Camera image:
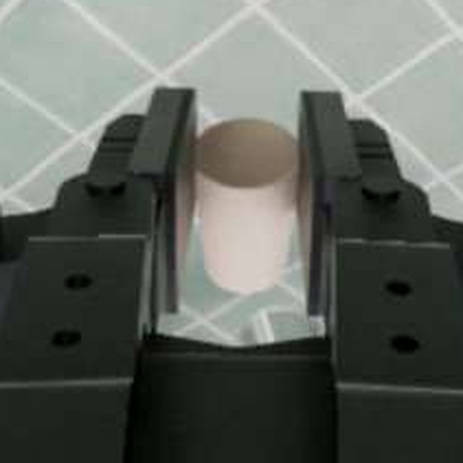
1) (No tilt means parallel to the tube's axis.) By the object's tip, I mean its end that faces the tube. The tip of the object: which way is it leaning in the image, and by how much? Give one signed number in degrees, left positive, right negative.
12°
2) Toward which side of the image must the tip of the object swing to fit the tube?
Right
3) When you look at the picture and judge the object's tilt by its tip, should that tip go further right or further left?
The tip should go further right.
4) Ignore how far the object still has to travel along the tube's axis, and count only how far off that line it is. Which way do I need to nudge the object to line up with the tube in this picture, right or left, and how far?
Right, 2.1 mm
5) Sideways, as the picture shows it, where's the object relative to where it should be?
Too far left
